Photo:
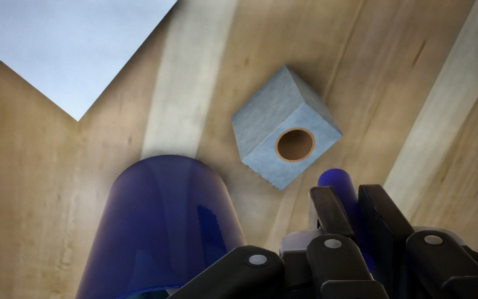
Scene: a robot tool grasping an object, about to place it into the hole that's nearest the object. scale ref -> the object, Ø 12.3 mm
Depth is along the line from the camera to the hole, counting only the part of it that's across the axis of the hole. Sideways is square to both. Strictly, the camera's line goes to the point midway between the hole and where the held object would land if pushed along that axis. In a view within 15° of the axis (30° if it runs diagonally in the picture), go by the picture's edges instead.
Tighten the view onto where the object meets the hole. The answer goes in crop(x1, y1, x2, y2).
crop(240, 90, 390, 240)
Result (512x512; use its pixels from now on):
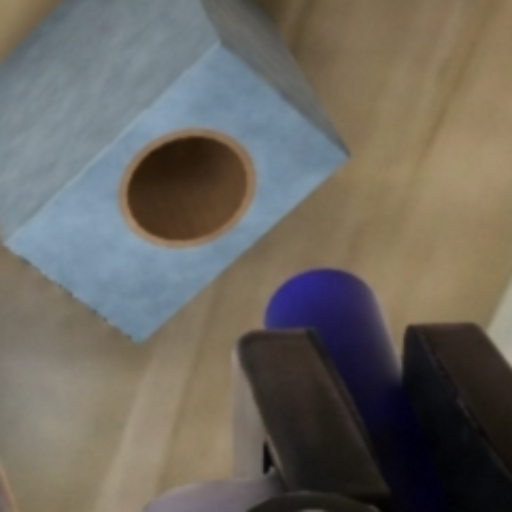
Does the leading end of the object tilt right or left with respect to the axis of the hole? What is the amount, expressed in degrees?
Right, 5°
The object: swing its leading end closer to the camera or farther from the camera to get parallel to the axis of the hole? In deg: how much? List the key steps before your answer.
Leading end at [321, 316]
10 mm back along its center line: [336, 366]
If it were straight, that would be at [349, 374]
The difference has a component of 11.6 px closer to the camera
At about 7.49 px/mm, that's 11.6 / 7.49 = 1.5 mm
Its tail end leans asin(1.5 / 10) = 9° that way, so its leading end points farther from the camera
=> Closer, 9°
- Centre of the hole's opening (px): [187, 189]
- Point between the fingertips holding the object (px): [352, 415]
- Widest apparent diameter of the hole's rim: 123 px
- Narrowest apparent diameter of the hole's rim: 101 px
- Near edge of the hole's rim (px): [165, 142]
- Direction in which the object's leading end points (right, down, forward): [0.02, -0.44, 0.90]
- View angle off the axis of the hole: 35°
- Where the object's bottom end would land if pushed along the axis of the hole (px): [248, 166]
